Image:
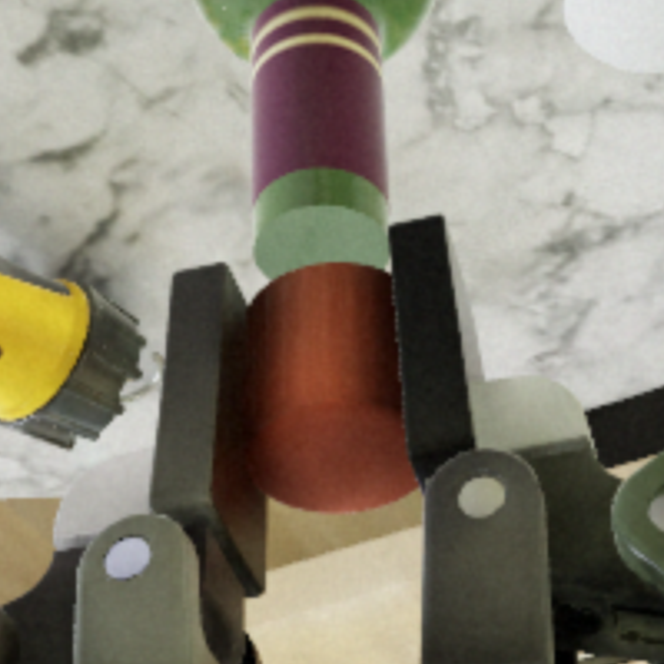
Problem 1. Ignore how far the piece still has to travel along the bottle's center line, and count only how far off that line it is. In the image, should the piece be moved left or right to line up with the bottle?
Left

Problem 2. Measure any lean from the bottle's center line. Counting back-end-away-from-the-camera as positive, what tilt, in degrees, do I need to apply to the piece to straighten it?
3 degrees

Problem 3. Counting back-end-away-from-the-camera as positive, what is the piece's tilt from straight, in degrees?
-3 degrees

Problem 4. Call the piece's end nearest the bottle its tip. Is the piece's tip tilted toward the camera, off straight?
No.

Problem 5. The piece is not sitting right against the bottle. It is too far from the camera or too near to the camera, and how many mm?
Too near to the camera, by 12.3 mm.
